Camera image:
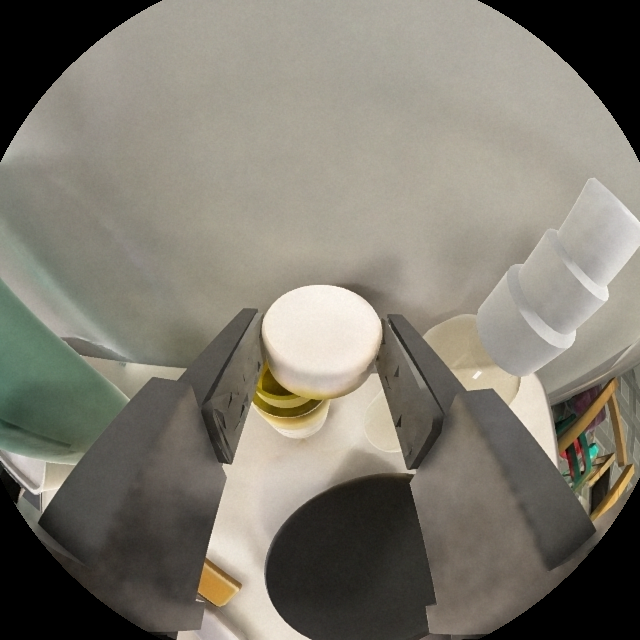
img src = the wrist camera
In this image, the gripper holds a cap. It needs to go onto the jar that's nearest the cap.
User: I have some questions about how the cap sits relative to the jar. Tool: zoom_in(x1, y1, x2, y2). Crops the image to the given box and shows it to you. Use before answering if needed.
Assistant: zoom_in(180, 240, 410, 470)
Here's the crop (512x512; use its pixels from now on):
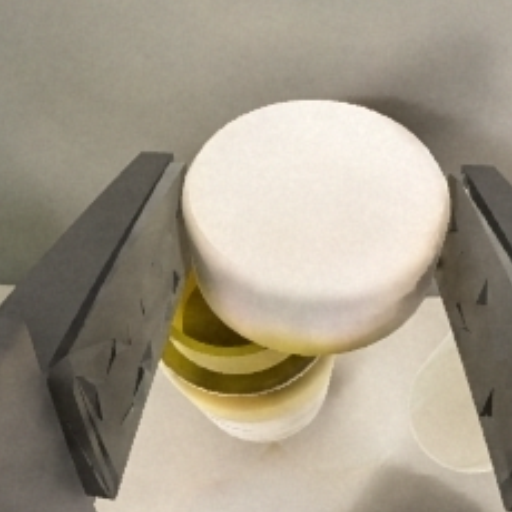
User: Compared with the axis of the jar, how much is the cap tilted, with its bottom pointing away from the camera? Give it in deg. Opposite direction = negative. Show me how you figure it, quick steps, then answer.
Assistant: If it were straight, the cap would be seen about 26° from end-on
It's seen about 37° from end-on
Its top leans 37 - 26 = 11° away from the camera, so its bottom points toward the camera
So: -11
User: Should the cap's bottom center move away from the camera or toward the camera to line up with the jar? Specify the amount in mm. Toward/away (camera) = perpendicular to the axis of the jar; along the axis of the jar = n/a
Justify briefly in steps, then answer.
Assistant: Bottom at (313, 252), jar at (230, 270)
Gap along the axis ≈ 7.3 mm
Pushed straight on, it lands at (312, 274)
Its miss has a component of 13.4 px toward the camera
Scale that way ≈ 6.37 px/mm
Offset = 13.4 / 6.37 = 2.1 mm
So: away, 2.1 mm
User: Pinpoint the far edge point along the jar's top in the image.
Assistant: (224, 194)
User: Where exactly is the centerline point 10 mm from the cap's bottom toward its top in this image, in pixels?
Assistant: (316, 201)
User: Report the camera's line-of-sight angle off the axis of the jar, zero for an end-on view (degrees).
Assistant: 25 degrees
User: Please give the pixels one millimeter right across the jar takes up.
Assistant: 6.9
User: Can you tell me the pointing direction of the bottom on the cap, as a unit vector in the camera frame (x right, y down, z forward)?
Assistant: [-0.03, 0.70, 0.71]
